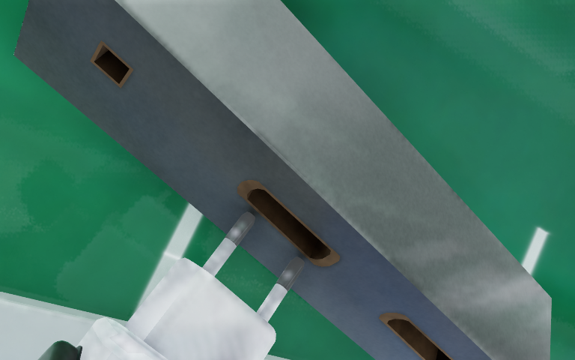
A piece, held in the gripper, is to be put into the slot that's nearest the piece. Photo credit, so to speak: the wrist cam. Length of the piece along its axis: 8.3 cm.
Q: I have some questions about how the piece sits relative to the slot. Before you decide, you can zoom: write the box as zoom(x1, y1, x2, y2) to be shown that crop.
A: zoom(110, 110, 360, 360)
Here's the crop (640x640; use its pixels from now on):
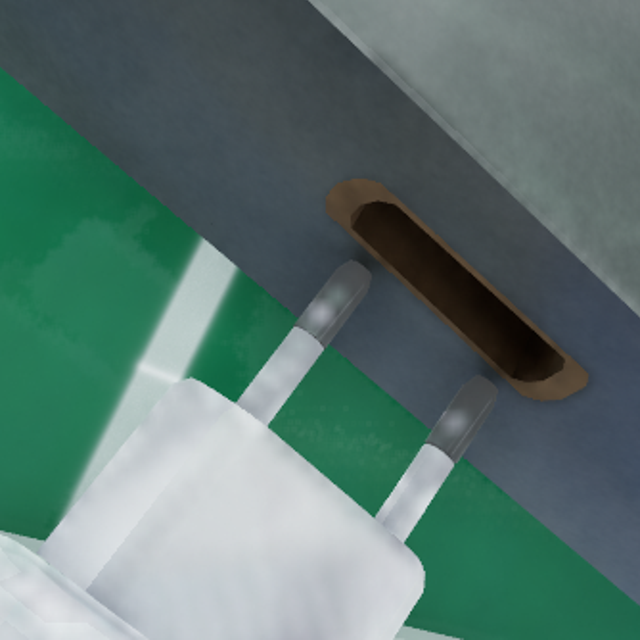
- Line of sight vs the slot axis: 57°

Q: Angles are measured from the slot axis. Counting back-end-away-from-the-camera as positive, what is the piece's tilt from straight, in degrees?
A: 14 degrees

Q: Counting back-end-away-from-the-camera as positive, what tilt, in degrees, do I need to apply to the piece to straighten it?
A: -14 degrees
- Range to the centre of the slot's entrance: 11.2 cm
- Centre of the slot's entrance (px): (459, 294)
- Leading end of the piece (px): (427, 324)

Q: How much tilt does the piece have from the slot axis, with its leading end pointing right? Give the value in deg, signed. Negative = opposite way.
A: 7

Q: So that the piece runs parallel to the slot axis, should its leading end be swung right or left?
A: Left

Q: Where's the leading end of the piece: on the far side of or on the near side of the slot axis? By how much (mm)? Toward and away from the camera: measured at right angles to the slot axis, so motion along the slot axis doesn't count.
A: 6.7 mm to the far side

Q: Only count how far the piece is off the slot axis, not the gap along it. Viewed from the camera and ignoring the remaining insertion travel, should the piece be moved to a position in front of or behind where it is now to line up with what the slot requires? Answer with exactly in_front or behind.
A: in_front

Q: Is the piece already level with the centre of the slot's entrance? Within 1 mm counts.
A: Yes
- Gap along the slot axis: 0.6 mm
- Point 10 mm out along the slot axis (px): (417, 376)
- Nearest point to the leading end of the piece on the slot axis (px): (457, 299)
